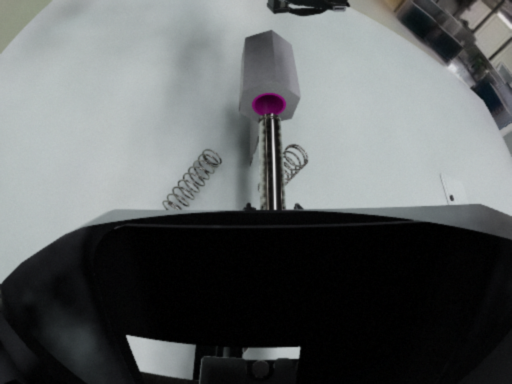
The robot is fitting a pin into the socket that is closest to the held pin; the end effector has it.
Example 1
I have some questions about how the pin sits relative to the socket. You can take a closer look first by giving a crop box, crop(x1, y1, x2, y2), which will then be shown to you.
crop(220, 90, 350, 220)
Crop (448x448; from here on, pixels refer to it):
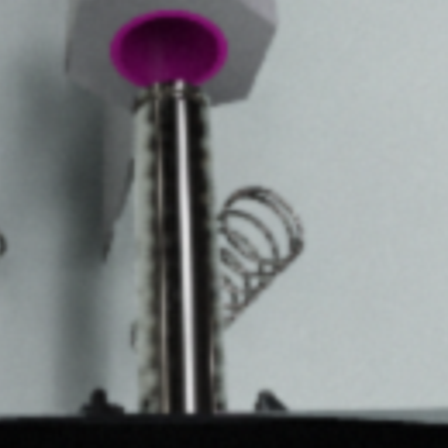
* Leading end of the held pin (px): (170, 101)
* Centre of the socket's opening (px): (169, 52)
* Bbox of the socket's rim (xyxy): [118, 16, 219, 85]
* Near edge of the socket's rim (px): (167, 16)
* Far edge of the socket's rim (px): (170, 85)
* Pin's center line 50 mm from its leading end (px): (182, 404)
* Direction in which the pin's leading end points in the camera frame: [-0.01, -0.93, 0.36]
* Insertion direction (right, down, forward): [0.00, -0.90, 0.43]
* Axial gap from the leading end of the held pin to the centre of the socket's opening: 7.2 mm
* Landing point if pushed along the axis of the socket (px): (169, 68)
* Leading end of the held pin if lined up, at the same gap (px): (170, 85)
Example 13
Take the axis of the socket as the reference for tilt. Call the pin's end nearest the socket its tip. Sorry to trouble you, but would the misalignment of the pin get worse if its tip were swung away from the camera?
No
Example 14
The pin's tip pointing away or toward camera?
toward
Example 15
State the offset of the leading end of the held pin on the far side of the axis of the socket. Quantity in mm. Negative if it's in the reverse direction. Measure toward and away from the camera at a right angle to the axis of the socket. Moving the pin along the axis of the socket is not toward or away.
3.8
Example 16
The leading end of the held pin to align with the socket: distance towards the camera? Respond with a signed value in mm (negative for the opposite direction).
3.8
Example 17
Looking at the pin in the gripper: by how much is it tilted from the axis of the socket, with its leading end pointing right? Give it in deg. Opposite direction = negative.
0
